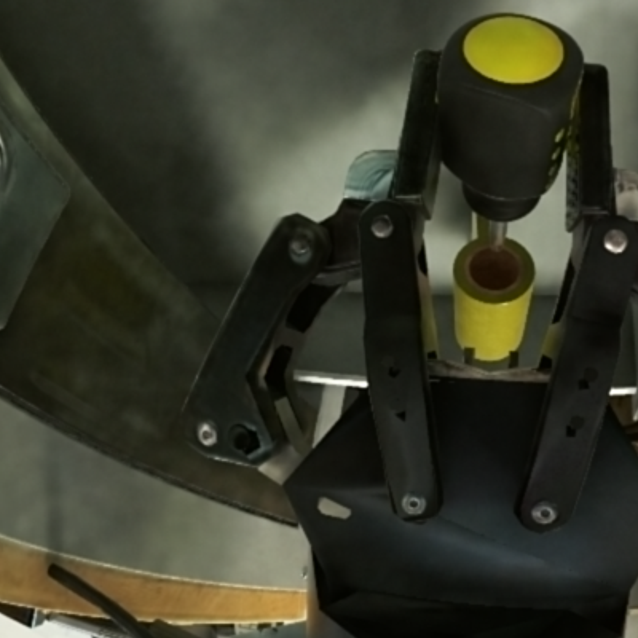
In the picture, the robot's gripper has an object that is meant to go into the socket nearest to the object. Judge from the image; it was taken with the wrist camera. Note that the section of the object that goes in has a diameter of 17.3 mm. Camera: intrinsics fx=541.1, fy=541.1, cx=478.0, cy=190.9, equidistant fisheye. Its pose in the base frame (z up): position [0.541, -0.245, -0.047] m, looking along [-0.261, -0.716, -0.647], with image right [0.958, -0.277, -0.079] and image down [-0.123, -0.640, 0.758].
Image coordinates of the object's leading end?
(496, 250)

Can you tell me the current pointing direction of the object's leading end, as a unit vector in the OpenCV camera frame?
[-0.01, 0.53, 0.85]

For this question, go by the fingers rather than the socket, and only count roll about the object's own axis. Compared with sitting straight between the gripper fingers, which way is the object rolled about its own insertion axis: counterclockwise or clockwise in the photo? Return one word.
clockwise

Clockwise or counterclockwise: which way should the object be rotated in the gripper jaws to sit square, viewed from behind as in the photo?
Counterclockwise

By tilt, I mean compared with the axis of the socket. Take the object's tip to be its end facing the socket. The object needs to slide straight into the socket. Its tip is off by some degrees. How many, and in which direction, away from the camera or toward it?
8.3 degrees, away from the camera.

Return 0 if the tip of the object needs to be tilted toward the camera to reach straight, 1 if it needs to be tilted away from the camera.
0

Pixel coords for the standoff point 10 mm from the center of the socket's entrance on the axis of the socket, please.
(495, 254)

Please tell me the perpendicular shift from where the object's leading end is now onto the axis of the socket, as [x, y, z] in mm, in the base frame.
[-0.1, 0.0, -0.5]

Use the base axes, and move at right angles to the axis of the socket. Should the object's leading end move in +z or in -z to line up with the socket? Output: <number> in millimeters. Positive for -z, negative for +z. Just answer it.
+0.5

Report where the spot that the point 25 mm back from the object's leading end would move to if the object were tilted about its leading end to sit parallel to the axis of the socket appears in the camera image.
(499, 207)

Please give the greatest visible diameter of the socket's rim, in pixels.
50

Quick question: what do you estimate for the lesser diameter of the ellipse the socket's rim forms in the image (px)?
42

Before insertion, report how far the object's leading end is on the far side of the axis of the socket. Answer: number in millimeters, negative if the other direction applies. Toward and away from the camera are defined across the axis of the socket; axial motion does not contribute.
-0.5

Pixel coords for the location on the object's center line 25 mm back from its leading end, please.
(499, 217)

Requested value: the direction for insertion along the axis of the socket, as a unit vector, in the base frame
[-0.30, -0.95, 0.00]

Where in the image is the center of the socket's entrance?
(494, 268)
